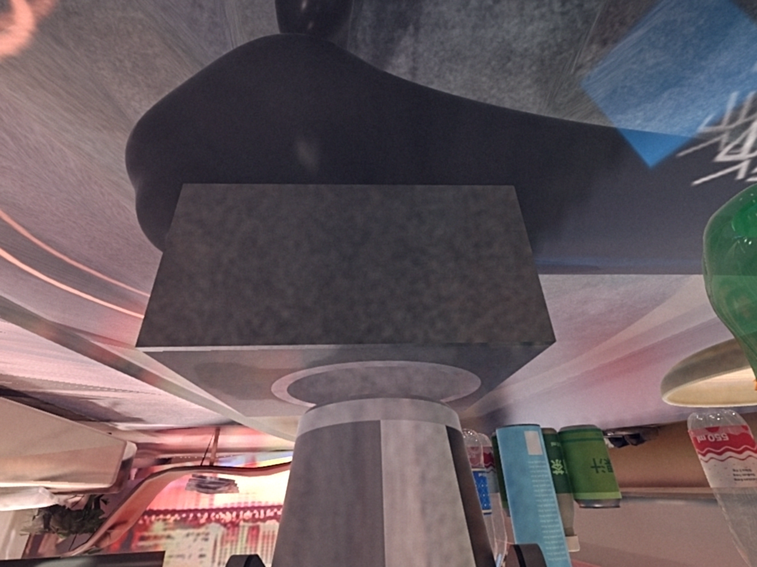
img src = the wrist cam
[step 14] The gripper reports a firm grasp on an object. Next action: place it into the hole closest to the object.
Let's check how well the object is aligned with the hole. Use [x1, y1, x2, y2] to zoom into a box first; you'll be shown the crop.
[240, 187, 620, 567]
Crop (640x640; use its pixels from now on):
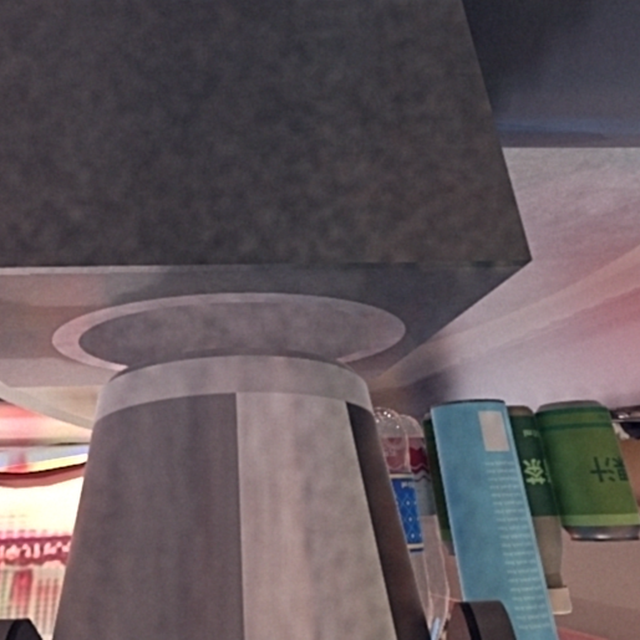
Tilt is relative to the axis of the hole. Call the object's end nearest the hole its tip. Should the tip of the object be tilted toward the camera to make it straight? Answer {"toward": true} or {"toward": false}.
{"toward": true}
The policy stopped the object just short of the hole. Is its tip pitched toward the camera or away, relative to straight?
Its tip is pitched away from the camera.
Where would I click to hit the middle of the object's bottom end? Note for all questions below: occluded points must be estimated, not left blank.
(232, 388)
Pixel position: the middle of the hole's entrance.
(229, 344)
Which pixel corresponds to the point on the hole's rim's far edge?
(230, 372)
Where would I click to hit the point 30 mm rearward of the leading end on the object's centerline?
(238, 568)
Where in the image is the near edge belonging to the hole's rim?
(228, 302)
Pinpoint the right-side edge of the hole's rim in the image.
(376, 340)
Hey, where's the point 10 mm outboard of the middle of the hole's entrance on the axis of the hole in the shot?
(231, 396)
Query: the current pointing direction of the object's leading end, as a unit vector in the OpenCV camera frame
[-0.03, -0.82, 0.57]
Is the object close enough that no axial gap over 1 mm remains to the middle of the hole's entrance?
No
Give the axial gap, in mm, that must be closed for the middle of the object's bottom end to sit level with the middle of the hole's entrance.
8.4 mm
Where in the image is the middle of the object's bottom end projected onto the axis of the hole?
(230, 387)
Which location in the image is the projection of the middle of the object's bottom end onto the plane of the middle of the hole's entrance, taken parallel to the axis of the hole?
(231, 345)
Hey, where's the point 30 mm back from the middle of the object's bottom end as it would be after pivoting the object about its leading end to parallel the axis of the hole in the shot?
(238, 568)
